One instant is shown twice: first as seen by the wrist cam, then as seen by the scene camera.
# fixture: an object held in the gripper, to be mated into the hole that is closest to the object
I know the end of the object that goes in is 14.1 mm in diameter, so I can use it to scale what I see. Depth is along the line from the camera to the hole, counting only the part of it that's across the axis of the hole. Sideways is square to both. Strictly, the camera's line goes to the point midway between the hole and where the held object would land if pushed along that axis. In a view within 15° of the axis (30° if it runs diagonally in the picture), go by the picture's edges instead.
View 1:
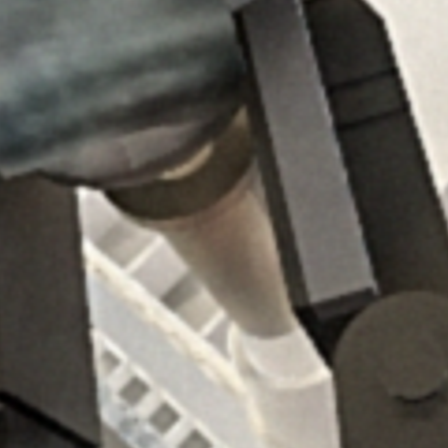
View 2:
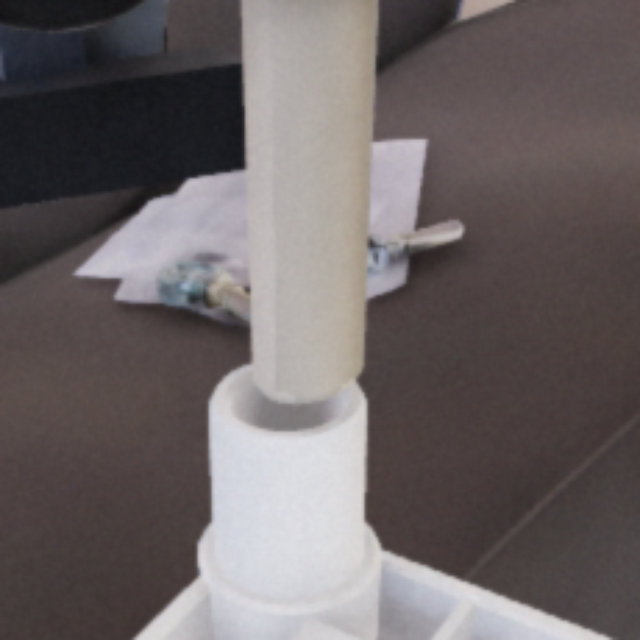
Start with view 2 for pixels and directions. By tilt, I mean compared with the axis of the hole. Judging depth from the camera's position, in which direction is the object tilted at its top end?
Away from the camera's position
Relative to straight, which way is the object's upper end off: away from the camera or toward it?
Its upper end is off away from the camera.
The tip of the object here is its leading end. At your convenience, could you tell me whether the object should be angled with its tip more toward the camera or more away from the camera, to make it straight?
Away
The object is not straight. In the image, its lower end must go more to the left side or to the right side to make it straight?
left
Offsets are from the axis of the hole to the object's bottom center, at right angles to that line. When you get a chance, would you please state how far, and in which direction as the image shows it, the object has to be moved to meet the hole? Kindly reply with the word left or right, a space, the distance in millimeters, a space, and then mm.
left 2.6 mm
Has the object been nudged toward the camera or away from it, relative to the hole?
Toward it
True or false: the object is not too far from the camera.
True
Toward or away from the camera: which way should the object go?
Away from the camera
